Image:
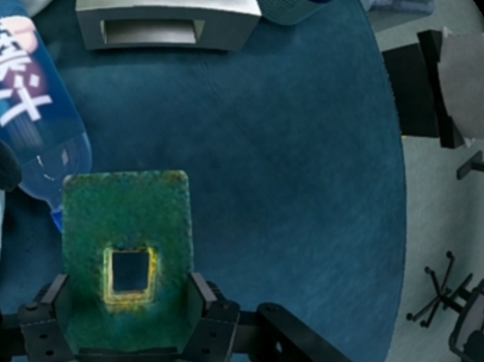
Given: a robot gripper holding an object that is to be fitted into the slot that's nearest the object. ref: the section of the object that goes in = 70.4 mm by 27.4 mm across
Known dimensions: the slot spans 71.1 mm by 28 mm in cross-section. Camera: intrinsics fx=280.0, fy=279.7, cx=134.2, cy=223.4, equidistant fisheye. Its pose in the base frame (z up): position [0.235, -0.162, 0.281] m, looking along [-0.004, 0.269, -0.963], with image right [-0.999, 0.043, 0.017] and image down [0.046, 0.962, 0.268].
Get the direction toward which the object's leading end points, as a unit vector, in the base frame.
[-0.01, -0.94, -0.34]
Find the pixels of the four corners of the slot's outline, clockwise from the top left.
(100, 20), (205, 20), (197, 43), (103, 44)
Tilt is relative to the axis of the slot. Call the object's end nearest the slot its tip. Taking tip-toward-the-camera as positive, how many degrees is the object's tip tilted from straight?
-3.7 degrees
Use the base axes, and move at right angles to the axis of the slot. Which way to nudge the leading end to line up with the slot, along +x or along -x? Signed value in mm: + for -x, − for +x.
22.7
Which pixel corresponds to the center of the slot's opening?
(152, 30)
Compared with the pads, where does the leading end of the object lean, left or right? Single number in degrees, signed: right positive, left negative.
-1.2
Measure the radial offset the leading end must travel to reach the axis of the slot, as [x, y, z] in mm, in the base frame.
[-22.7, 0.1, -0.4]
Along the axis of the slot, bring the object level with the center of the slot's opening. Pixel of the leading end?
(120, 31)
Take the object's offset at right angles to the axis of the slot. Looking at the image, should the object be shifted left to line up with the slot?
No
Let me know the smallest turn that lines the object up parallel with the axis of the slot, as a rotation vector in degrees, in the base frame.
[-4, 0, 1]
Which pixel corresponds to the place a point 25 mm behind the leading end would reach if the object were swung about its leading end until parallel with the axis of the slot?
(127, 218)
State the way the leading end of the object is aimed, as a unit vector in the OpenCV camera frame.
[-0.03, -1.00, 0.08]
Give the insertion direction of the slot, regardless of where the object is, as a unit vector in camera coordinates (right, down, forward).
[-0.05, -1.00, 0.01]
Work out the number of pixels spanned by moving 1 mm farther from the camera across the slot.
0.8
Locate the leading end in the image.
(125, 176)
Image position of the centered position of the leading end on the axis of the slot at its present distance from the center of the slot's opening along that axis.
(164, 175)
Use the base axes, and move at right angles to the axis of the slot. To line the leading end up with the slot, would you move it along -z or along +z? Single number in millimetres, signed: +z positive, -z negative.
-0.4
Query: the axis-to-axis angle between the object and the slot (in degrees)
3.8
